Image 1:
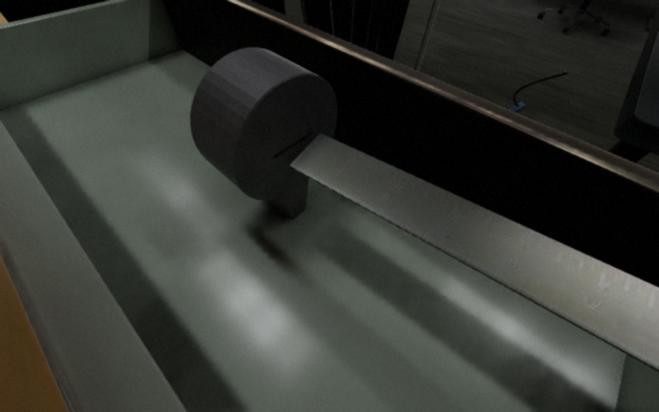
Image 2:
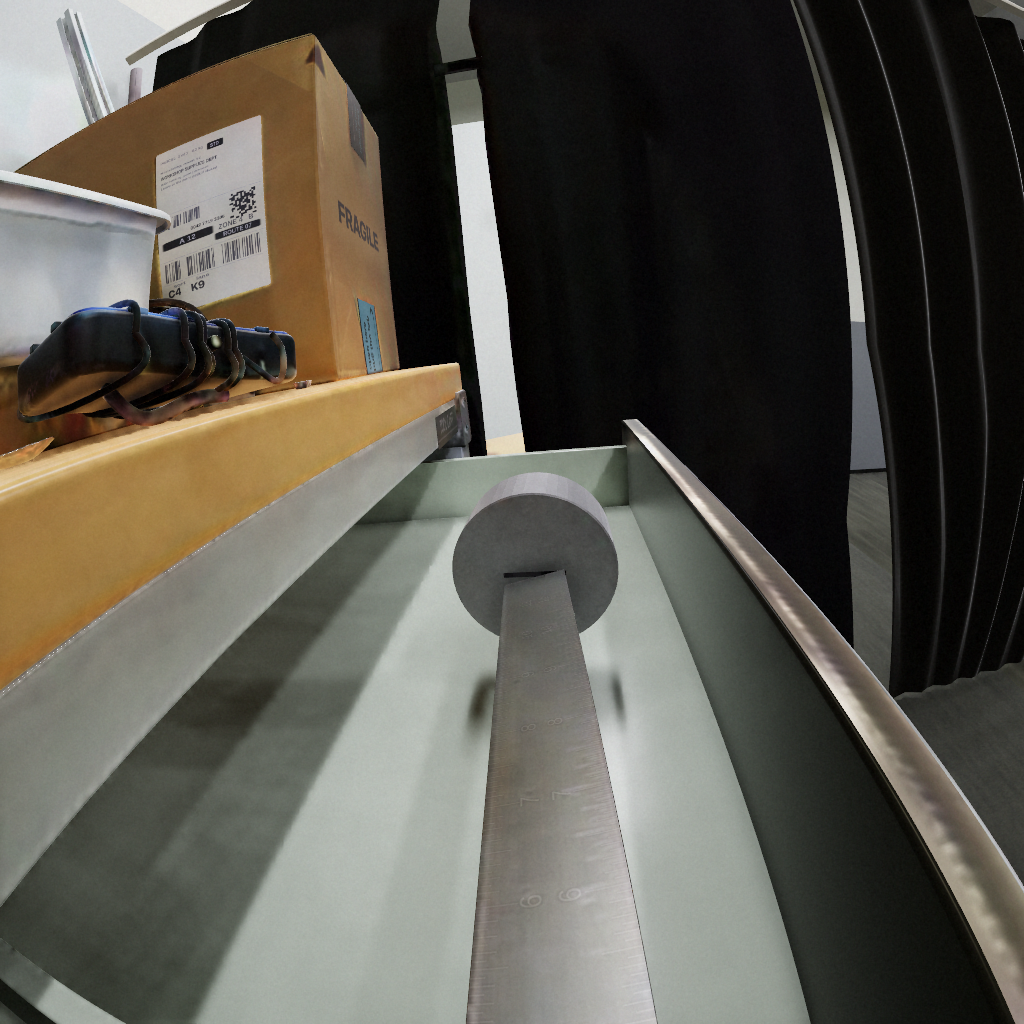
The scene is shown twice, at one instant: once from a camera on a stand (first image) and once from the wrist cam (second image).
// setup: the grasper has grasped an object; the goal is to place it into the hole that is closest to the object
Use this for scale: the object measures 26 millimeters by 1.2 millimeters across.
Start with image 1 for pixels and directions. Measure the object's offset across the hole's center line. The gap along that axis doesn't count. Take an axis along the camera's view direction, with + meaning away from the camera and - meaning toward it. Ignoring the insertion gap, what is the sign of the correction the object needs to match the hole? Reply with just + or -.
+
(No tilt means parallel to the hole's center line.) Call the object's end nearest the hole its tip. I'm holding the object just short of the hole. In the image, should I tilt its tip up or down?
Up
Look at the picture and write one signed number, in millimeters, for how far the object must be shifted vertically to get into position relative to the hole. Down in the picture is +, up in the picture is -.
+2 mm
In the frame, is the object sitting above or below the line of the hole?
Above
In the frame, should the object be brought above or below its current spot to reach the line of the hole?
Below
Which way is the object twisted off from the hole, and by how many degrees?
Counterclockwise, 11°
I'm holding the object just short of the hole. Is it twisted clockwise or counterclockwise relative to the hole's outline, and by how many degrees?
Counterclockwise, 11 degrees.
